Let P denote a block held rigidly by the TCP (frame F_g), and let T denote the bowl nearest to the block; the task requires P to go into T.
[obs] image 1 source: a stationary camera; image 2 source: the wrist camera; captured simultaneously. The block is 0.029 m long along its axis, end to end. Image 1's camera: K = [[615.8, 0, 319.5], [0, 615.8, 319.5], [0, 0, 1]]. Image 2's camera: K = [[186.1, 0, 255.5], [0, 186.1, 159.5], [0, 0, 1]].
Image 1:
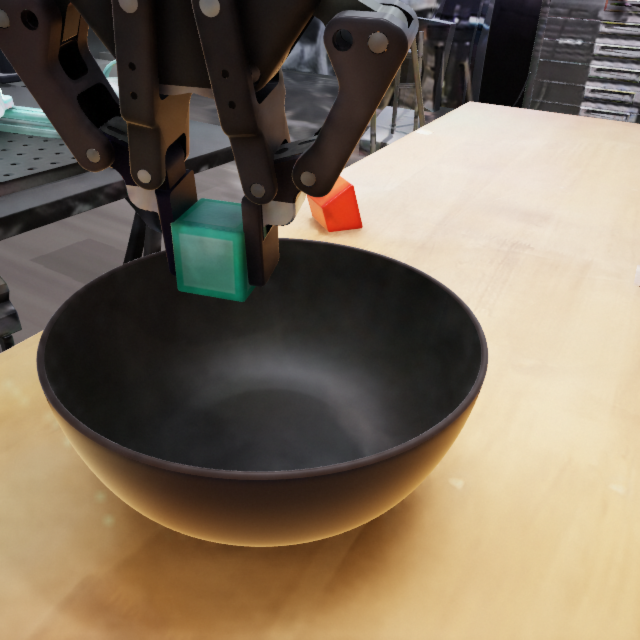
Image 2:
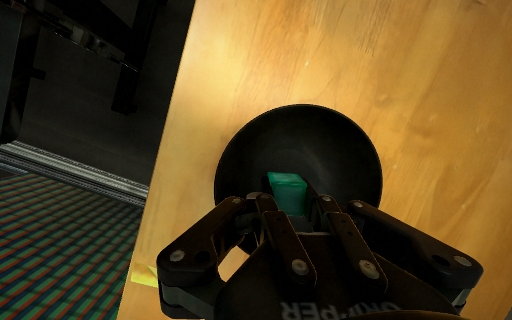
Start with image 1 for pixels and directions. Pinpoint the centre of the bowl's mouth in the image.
[268, 320]

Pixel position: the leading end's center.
[223, 281]

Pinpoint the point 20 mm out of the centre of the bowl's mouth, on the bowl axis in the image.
[268, 275]

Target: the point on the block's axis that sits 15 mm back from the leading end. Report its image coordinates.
[221, 248]

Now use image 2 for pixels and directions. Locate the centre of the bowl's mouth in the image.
[299, 192]

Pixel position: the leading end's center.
[280, 186]

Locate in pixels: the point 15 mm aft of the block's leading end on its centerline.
[284, 192]

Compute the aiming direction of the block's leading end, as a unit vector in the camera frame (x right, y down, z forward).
[-0.05, -0.20, 0.98]

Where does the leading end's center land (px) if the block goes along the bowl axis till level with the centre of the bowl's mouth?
[279, 183]

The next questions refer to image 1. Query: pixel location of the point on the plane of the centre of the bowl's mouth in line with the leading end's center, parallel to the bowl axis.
[224, 303]

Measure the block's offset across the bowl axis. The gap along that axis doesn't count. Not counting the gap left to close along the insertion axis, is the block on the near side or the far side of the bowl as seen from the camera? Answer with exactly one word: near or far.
far

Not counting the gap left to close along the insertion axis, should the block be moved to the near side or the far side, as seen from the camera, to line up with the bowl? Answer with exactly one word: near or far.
near

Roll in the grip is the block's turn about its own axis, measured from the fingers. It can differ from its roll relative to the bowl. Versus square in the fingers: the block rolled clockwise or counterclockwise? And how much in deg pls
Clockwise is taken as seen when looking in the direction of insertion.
2° clockwise

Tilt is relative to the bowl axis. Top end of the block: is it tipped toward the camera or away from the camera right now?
toward

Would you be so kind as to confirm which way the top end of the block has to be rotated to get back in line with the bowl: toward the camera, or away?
Away

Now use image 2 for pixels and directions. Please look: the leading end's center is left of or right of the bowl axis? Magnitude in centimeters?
2.12 cm left

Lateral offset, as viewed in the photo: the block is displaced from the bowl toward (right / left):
Left
